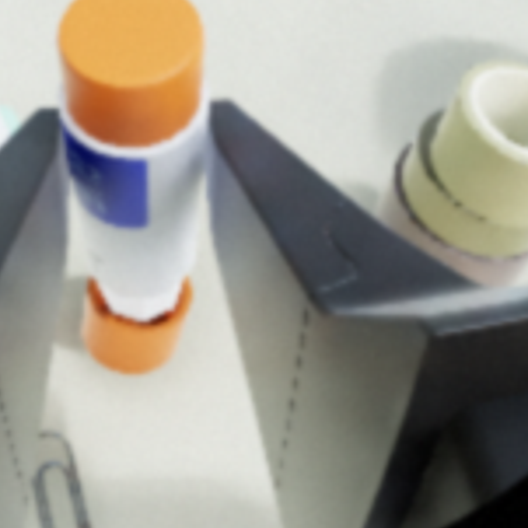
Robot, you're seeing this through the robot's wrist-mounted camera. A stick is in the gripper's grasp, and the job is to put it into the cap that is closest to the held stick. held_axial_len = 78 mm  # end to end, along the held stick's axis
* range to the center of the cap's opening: 16.8 cm
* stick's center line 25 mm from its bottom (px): (139, 227)

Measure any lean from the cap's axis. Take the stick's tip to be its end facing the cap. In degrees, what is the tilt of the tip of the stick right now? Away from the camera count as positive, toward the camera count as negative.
+13°
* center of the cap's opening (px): (140, 289)

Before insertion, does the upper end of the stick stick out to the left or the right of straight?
left
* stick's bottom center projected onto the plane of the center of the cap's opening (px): (139, 290)
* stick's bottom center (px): (141, 283)
